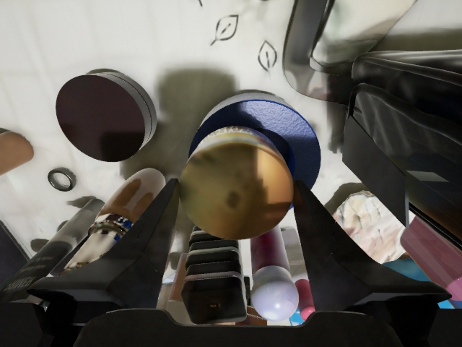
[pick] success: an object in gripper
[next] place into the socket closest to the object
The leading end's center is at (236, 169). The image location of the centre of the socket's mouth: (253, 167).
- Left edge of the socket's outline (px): (213, 170)
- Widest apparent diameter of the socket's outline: 82 px
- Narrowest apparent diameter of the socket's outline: 74 px
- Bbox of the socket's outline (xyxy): [213, 127, 295, 201]
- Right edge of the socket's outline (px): (295, 165)
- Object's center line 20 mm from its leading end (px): (235, 181)
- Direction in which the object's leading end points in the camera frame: [0.02, -0.43, 0.90]
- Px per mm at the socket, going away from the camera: 1.0
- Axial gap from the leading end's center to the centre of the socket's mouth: 24.8 mm
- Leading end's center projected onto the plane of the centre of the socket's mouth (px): (236, 157)
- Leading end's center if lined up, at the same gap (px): (255, 181)
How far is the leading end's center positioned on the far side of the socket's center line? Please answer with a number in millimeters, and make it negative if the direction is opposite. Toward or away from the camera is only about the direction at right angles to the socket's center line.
-11.2
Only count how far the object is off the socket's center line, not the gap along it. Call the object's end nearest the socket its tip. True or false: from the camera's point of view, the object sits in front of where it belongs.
True
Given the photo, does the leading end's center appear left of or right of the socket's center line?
Left
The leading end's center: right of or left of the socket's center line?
Left
